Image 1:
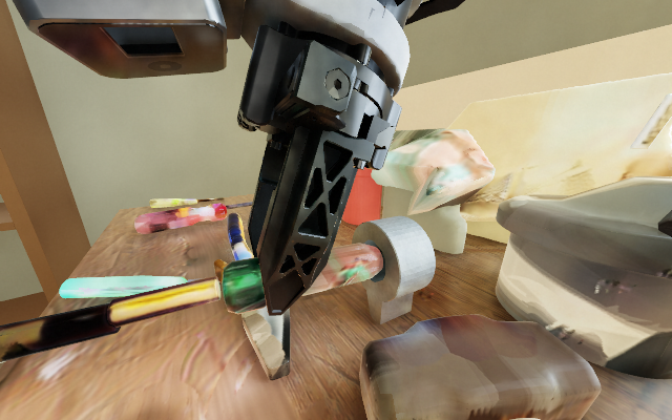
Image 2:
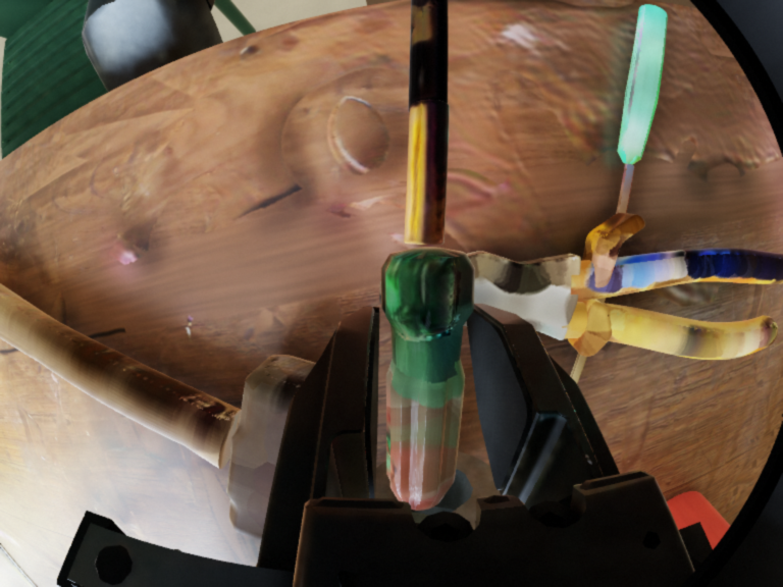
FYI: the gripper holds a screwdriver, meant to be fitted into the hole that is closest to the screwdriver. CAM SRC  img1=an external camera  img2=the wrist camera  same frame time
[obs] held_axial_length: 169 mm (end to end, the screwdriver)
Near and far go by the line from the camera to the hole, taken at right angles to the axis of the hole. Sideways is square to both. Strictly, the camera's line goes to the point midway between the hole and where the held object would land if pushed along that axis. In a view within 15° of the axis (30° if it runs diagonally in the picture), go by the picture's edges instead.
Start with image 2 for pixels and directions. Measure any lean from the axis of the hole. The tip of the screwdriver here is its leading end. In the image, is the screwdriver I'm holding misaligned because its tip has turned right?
No
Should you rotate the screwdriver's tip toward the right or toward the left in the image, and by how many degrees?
Toward the right, 3°
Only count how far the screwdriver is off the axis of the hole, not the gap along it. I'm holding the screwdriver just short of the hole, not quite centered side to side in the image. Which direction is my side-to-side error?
Leftward.
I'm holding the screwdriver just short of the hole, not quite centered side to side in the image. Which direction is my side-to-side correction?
Rightward.
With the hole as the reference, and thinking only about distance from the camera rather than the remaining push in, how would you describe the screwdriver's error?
Closer to the camera than the target
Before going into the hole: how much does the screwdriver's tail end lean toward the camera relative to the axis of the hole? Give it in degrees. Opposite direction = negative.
0
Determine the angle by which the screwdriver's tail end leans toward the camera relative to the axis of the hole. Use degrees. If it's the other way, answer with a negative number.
0
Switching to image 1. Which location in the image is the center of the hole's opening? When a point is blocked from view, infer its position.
(371, 261)
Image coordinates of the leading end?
(376, 258)
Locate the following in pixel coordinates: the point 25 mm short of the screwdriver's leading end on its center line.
(339, 266)
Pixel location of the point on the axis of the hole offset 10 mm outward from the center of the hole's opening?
(358, 264)
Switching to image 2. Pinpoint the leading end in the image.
(419, 496)
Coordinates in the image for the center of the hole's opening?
(433, 488)
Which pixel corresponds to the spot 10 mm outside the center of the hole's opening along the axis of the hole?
(434, 467)
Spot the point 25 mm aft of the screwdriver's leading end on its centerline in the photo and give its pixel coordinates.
(423, 439)
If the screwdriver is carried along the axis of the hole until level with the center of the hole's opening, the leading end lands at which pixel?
(419, 497)
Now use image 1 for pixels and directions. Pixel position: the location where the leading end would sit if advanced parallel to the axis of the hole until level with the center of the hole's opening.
(377, 258)
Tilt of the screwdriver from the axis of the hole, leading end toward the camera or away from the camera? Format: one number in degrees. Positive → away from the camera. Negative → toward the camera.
-2
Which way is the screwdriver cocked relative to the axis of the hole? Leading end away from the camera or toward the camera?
toward
